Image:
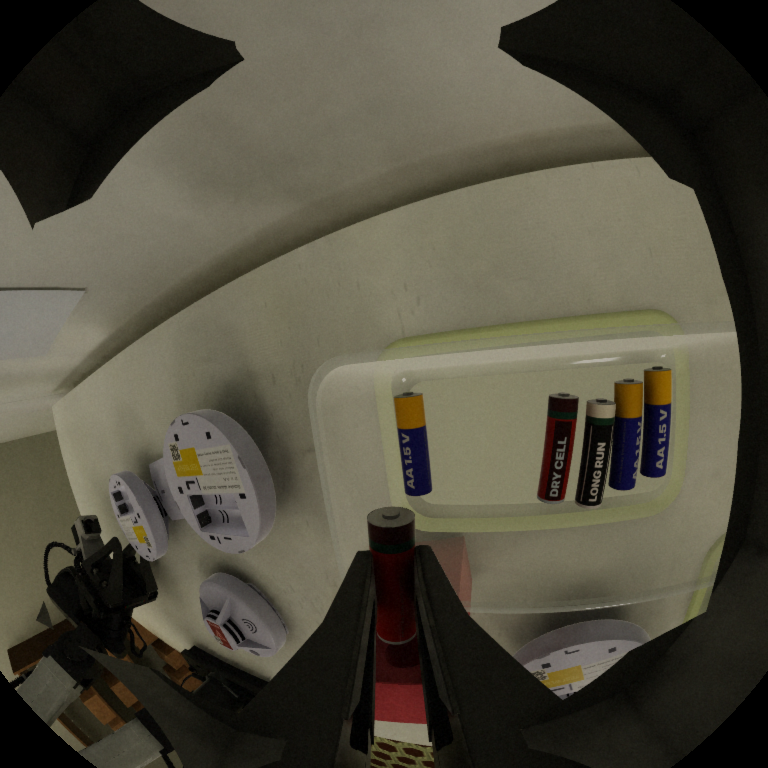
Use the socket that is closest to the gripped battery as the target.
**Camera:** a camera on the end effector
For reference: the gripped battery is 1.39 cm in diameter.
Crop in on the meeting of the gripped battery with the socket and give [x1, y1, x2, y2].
[270, 500, 480, 710]
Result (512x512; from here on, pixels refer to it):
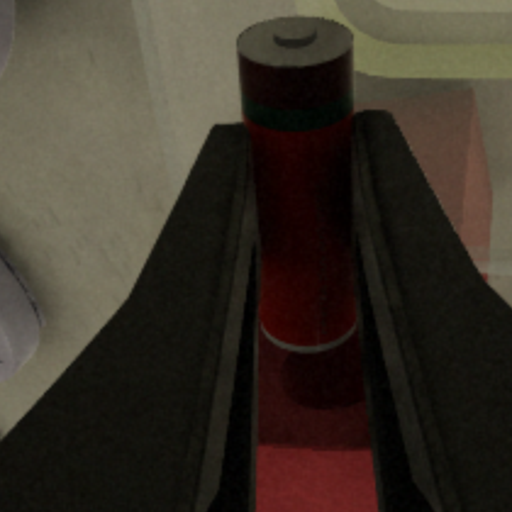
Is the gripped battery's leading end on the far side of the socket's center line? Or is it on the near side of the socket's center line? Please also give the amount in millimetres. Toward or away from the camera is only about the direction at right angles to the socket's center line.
Far side, 3.1 mm
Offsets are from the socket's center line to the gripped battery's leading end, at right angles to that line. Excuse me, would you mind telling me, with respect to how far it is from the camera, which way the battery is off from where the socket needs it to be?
Too far from the camera
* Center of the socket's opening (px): (334, 368)
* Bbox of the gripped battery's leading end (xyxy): [261, 289, 357, 353]
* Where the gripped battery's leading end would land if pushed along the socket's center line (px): (322, 358)
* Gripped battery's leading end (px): (309, 320)
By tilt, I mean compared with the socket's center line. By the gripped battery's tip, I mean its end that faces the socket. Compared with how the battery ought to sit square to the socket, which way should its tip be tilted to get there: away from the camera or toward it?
Toward it
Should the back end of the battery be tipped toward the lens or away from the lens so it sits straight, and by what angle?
Away from the lens, 3°
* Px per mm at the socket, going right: 6.8
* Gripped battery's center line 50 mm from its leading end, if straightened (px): (216, 37)
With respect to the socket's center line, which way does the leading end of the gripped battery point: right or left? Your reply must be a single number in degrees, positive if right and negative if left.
-11
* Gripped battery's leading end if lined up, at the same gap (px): (321, 331)
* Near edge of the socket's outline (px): (348, 406)
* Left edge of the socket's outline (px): (279, 384)
